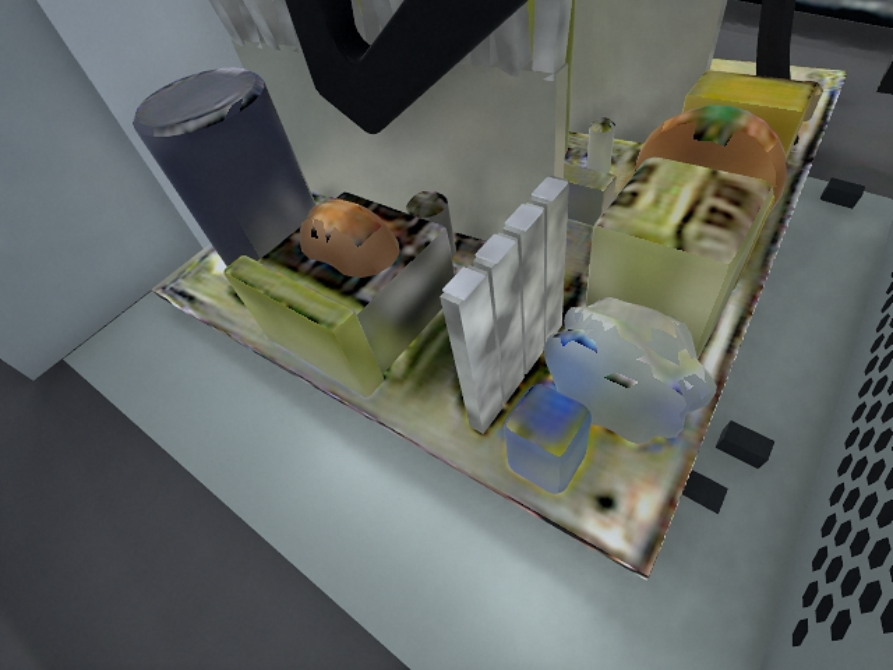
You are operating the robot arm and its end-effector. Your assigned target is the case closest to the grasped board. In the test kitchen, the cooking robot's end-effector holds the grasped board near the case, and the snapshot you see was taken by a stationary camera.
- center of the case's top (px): (492, 277)
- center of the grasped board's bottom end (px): (520, 180)
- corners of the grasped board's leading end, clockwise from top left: (155, 295), (477, 41), (845, 78), (646, 581)
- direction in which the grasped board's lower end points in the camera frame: [0.15, 0.63, 0.76]
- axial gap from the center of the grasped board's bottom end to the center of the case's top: 9.9 mm
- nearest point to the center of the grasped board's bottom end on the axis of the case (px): (491, 246)
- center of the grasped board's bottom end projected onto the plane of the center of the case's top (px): (519, 212)

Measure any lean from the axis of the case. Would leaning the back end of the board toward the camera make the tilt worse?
No

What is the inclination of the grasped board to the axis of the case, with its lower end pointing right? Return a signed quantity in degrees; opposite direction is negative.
3.8

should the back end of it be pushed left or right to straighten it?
right

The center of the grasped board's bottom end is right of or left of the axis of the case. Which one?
right

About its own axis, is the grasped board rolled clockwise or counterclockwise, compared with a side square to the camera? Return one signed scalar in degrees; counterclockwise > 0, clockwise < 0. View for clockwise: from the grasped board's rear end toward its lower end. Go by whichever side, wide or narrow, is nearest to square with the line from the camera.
-29.9

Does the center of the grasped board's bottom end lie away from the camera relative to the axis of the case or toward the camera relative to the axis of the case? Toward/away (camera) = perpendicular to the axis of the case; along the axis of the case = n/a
away

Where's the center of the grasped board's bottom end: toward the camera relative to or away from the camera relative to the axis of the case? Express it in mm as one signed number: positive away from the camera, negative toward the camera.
22.4

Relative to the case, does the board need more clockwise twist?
Yes.

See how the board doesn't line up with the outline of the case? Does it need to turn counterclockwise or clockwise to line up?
clockwise
